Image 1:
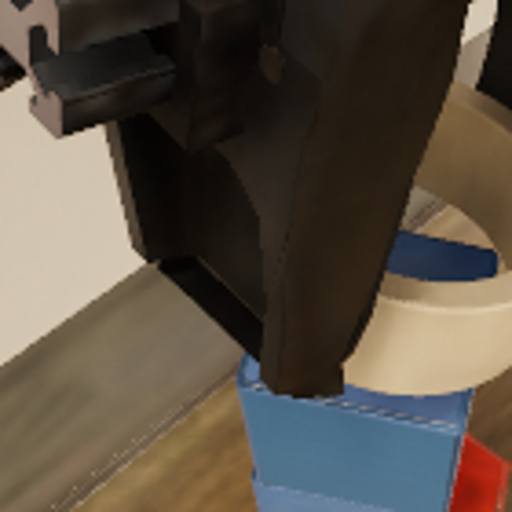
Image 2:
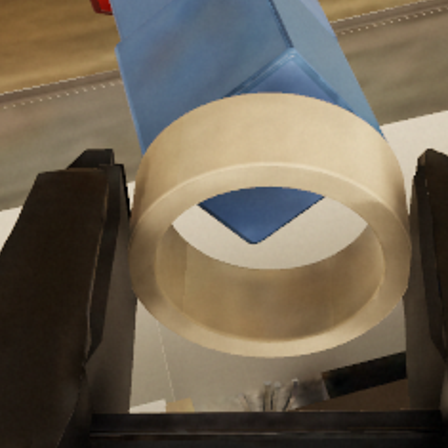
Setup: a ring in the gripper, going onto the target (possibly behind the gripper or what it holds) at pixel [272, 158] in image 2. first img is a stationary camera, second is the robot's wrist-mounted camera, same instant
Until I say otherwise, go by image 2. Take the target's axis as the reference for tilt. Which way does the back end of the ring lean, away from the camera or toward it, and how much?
Toward the camera, 5 degrees.
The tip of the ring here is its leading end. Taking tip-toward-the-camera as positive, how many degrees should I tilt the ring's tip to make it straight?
5 degrees
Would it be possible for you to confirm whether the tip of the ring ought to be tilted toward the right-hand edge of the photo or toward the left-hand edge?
It ought to be tilted toward the left-hand edge.
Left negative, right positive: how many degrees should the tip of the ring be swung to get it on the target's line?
-14°
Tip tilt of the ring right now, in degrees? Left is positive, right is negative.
-14°
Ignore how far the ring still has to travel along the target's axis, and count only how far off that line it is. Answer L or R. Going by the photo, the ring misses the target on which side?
L
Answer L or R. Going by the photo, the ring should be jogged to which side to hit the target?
R
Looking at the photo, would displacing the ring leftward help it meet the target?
No
